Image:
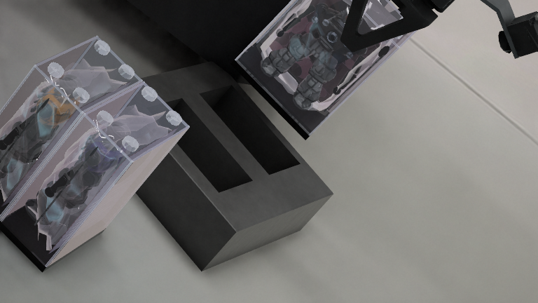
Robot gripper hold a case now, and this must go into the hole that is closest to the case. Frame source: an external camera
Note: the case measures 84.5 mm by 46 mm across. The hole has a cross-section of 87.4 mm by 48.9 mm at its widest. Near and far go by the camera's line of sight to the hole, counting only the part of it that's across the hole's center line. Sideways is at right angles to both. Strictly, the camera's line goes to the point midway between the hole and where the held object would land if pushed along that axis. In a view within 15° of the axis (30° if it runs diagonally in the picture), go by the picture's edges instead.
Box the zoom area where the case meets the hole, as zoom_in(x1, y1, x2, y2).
zoom_in(170, 0, 420, 250)
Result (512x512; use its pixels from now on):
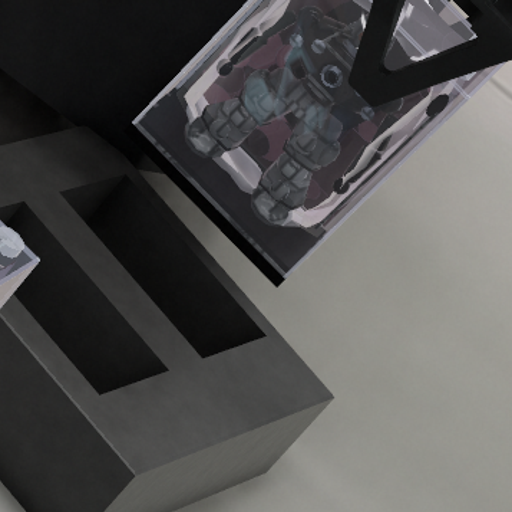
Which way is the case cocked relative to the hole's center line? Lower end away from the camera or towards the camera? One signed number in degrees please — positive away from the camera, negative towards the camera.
+2
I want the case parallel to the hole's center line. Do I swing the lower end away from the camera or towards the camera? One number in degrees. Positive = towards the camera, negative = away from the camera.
+2
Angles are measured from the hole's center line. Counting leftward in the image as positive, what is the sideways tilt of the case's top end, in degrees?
-4°
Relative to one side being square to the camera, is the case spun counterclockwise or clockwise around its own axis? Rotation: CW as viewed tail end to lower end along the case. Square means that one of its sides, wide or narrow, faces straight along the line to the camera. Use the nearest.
clockwise
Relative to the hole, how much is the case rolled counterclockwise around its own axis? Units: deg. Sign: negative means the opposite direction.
+13
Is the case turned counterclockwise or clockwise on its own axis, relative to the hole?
counterclockwise
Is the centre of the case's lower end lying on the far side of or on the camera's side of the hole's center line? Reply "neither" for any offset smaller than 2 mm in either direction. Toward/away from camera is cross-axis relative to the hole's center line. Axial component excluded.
far side
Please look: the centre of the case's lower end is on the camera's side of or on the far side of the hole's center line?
far side
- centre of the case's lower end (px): [221, 189]
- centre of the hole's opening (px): [163, 264]
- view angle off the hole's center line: 61°
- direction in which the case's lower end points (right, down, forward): [-0.61, 0.60, 0.51]
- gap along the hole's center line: 30 mm
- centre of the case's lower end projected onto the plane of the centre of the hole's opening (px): [177, 241]
